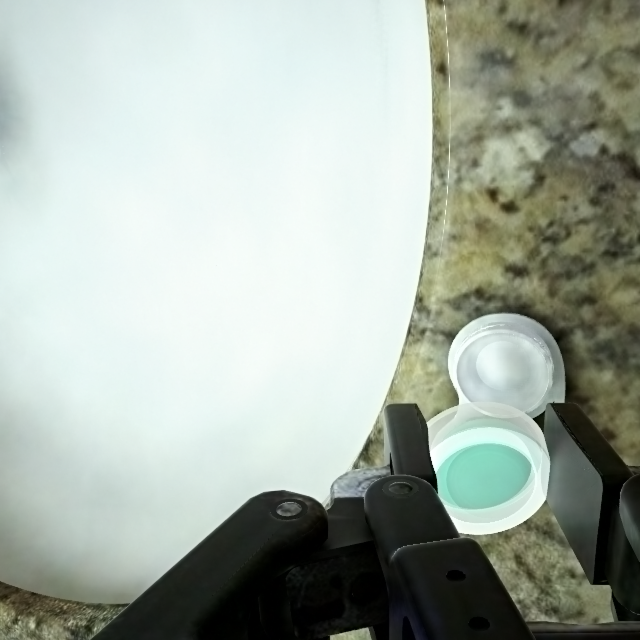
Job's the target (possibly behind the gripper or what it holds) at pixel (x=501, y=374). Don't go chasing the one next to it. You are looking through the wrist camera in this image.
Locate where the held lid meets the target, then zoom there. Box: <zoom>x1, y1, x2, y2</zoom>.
<zoom>360, 300, 630, 570</zoom>
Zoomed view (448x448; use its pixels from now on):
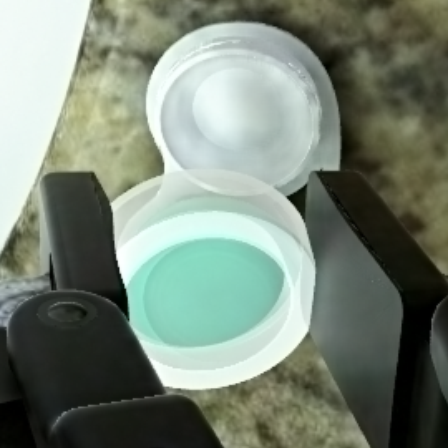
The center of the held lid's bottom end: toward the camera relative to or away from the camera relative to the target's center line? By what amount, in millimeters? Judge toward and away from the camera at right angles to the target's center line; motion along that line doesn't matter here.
Away, 2.7 mm
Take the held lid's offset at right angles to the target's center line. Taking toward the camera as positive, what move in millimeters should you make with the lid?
2.7 mm
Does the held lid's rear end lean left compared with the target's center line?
No
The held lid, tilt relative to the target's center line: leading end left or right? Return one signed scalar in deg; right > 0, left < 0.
-17
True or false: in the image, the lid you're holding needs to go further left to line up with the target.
False
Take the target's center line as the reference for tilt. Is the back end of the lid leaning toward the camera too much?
No
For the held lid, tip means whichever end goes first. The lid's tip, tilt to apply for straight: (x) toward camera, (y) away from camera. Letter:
y
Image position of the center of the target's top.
(235, 124)
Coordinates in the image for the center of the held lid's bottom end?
(194, 264)
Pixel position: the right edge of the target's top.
(319, 141)
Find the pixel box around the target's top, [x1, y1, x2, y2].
[153, 48, 319, 197]
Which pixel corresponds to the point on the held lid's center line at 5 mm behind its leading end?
(200, 287)
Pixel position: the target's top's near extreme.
(251, 49)
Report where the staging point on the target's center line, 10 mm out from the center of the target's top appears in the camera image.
(230, 149)
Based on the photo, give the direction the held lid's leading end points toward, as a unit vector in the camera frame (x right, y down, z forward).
[0.01, -0.46, 0.89]
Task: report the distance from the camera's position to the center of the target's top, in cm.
21.8 cm
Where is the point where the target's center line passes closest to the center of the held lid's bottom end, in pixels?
(210, 250)
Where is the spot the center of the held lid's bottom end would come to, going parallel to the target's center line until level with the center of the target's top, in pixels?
(221, 136)
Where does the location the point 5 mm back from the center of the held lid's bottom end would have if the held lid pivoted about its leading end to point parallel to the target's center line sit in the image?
(190, 283)
